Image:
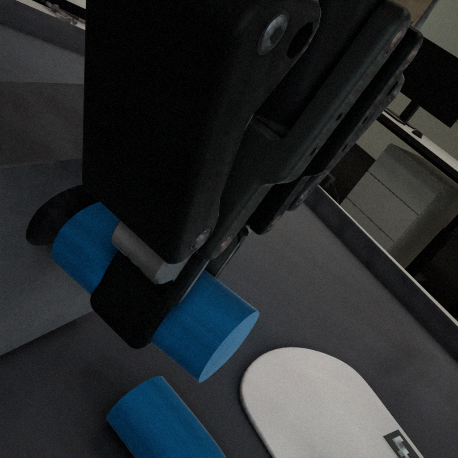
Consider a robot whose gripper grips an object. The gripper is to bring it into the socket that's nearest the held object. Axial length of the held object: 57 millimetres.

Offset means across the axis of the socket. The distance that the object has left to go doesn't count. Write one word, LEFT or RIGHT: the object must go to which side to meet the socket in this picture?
LEFT
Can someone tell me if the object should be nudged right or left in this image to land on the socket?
It should be nudged left.
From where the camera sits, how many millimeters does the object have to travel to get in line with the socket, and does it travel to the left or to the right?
0.8 mm, to the left
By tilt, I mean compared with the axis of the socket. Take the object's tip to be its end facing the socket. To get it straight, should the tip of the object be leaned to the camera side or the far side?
Lean it 3° to the camera side.
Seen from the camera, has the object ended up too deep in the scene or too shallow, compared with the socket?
Too deep
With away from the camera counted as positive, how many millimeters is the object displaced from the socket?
2.9 mm
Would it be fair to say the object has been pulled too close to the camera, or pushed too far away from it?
pushed
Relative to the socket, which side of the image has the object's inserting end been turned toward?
Left
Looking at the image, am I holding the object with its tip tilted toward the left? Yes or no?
Yes
